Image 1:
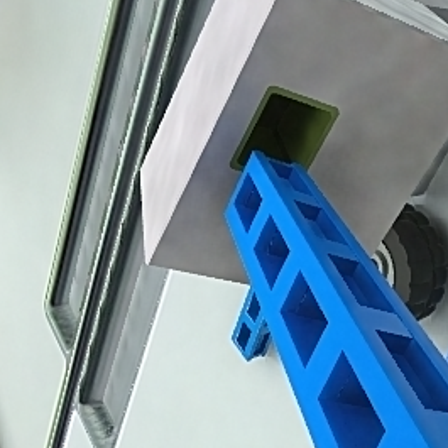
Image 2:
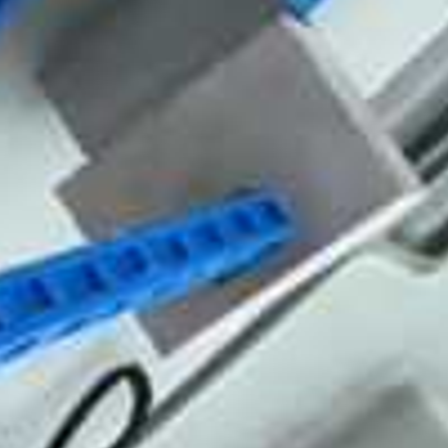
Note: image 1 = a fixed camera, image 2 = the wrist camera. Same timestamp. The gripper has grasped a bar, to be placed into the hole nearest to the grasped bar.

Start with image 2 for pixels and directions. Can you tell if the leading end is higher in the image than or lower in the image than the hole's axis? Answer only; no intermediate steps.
higher
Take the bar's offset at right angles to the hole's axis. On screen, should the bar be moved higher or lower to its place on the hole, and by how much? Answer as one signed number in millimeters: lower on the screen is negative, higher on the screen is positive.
-1.8 mm
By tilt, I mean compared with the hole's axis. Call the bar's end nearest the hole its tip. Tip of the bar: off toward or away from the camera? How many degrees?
Toward, 7°
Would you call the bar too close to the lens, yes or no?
Yes
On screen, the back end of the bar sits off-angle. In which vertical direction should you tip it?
Up
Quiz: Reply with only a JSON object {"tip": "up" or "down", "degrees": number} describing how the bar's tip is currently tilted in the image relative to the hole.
{"tip": "up", "degrees": 7}
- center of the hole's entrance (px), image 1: (284, 138)
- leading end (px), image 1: (263, 190)
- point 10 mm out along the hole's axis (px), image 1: (302, 179)
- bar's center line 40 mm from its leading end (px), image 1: (387, 413)
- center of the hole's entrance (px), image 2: (230, 236)
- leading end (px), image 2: (258, 223)
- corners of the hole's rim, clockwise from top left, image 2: (185, 232), (243, 190), (277, 241), (218, 282)
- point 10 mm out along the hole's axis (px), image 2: (212, 238)
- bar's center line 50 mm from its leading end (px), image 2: (108, 279)
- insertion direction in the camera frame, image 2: [0.40, -0.07, 0.92]
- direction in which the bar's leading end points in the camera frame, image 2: [0.50, -0.19, 0.84]
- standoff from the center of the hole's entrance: 4.8 mm
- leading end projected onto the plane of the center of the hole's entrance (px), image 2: (266, 223)
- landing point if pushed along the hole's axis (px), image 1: (257, 170)
